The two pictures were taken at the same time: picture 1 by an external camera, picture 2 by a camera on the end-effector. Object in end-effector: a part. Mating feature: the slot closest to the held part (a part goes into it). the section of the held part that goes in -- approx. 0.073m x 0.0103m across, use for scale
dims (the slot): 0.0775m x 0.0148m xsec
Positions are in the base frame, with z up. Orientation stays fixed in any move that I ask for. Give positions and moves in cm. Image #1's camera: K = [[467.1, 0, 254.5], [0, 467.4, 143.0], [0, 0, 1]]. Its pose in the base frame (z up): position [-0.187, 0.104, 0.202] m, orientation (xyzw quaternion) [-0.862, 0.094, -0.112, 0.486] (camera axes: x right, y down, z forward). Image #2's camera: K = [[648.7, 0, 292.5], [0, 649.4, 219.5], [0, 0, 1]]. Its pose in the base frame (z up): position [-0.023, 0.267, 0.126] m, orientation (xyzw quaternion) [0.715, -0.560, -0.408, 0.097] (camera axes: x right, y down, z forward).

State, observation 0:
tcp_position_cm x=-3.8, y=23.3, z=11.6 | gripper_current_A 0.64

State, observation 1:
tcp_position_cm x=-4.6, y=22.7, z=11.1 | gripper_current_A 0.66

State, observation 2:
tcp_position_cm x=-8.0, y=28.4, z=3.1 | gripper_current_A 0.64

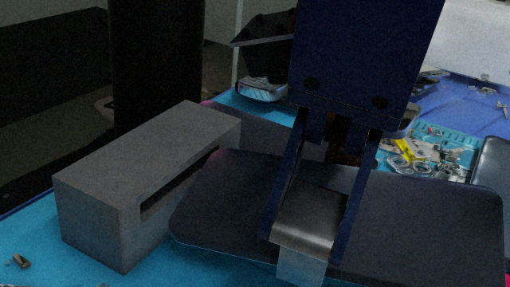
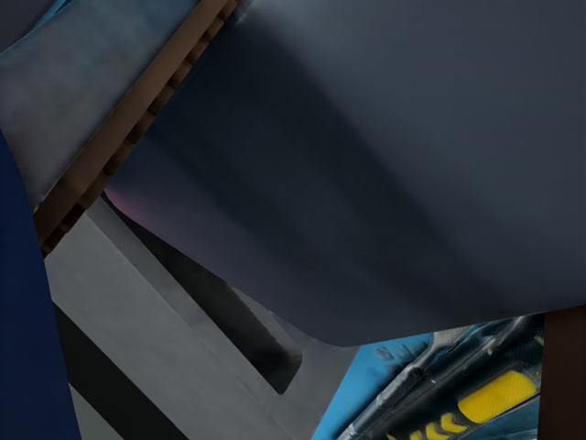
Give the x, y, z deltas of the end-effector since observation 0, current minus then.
x=-4.2, y=5.1, z=-8.5
